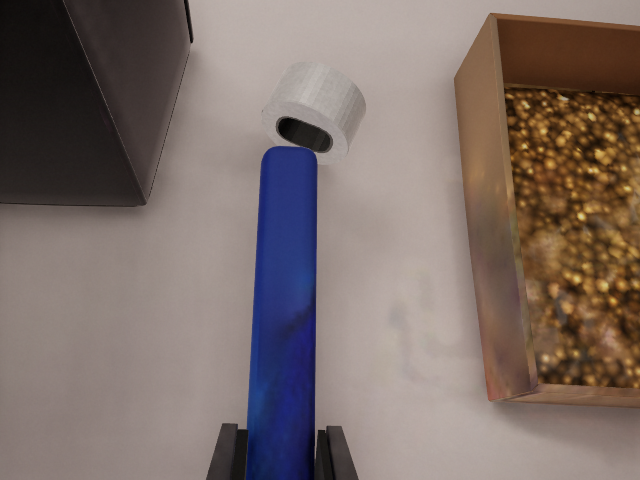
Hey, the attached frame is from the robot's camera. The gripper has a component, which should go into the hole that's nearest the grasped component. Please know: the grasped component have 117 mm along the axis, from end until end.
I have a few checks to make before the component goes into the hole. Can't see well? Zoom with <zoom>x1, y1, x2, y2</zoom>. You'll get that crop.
<zoom>140, 30, 470, 360</zoom>
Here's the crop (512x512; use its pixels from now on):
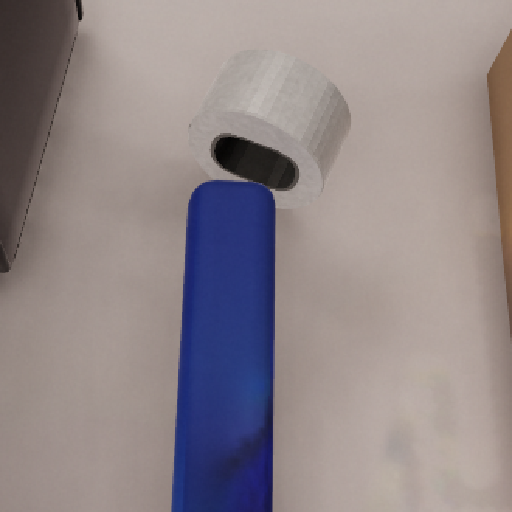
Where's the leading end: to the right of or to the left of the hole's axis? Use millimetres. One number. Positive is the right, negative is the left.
-2
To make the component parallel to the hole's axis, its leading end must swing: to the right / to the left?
Right
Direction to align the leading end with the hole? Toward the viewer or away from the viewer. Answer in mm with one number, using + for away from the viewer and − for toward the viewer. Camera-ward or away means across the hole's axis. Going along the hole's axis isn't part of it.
2
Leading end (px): [232, 186]
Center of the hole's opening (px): [254, 163]
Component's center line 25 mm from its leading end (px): [228, 291]
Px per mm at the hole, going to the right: 4.5
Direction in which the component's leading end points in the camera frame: [0.01, -0.93, 0.36]
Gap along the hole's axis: 9 mm
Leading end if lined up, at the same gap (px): [238, 195]
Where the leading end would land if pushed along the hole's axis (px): [248, 153]
